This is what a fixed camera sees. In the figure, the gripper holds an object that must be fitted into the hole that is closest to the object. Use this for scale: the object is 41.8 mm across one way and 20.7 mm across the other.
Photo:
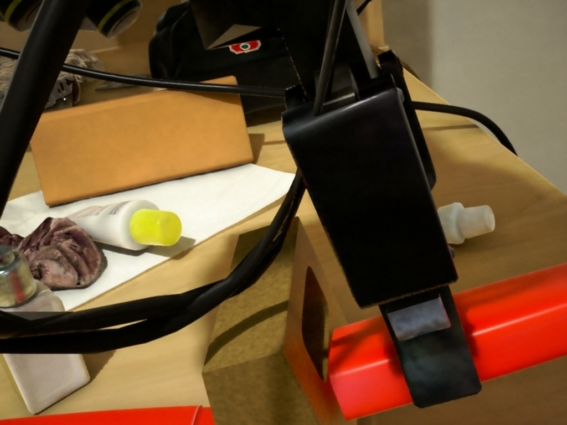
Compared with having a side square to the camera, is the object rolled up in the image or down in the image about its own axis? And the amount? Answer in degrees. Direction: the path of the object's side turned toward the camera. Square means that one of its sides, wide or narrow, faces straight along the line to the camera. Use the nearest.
Down, 23.3 degrees
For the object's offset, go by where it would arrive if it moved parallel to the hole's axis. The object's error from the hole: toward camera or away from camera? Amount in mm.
Away from camera, 4.3 mm.
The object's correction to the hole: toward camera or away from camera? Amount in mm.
Toward camera, 4.3 mm.
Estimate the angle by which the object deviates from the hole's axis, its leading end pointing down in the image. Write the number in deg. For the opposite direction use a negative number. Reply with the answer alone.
2.2
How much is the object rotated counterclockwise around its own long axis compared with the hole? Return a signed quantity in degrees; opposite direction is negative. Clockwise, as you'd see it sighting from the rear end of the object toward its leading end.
-17.2
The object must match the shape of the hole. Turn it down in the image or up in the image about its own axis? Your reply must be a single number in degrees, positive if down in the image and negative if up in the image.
17.2
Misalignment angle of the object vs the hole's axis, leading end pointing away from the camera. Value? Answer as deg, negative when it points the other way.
-2.5
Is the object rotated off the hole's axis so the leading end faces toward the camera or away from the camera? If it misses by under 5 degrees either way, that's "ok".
ok
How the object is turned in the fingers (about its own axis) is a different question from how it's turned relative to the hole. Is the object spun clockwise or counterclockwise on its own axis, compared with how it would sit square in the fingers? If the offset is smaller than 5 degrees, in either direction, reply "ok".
ok
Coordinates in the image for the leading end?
x=340, y=371
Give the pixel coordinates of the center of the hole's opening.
x=316, y=320
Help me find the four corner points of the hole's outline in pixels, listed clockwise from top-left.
x=307, y=258, x=329, y=307, x=326, y=390, x=300, y=337
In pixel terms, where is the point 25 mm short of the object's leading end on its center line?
x=408, y=351
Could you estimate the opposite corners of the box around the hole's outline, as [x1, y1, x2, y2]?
[300, 258, 329, 390]
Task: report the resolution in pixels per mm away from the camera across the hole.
0.7
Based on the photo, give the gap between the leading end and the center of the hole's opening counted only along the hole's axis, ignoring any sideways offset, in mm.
2.7 mm
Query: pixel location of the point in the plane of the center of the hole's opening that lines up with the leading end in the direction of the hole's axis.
x=333, y=373
